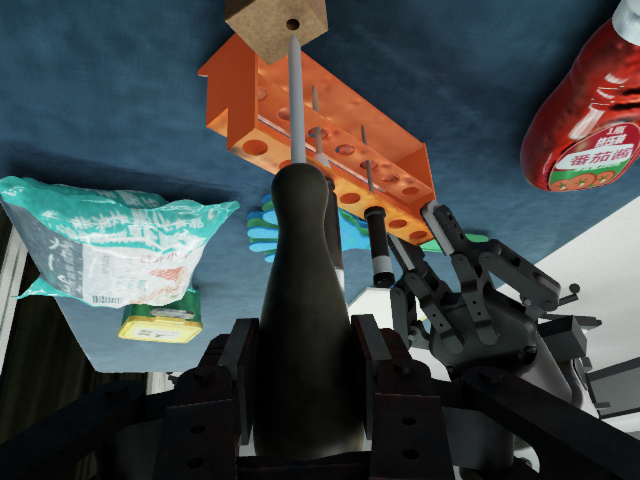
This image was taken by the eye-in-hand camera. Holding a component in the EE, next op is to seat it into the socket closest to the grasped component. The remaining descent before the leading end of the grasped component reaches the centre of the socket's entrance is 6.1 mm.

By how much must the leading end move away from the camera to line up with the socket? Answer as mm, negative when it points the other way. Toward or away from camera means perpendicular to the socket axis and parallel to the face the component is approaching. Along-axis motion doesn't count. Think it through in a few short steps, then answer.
Leading end at [293, 36], socket at [292, 24]
Gap along the axis ≈ 6.1 mm
Pushed straight in, it lands at [293, 27]
Its miss has a component of 2.9 px away from the camera
Scale that way ≈ 1.86 px/mm
Offset = 2.9 / 1.86 = 1.6 mm
=> -1.6
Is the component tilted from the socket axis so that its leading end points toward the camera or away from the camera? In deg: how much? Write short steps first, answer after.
Leading end at [293, 36]
50 mm back along its center line: [296, 117]
If it were straight, that would be at [298, 120]
The difference has a component of 2.8 px toward the camera
At about 1.69 px/mm, that's 2.8 / 1.69 = 1.7 mm
Its tail end leans asin(1.7 / 50) = 2° that way, so its leading end points away from the camera
=> away, 2 deg
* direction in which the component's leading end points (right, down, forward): [-0.05, -0.87, 0.49]
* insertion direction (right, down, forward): [-0.07, -0.88, 0.47]
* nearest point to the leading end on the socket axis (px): [293, 33]
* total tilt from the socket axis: 2 deg
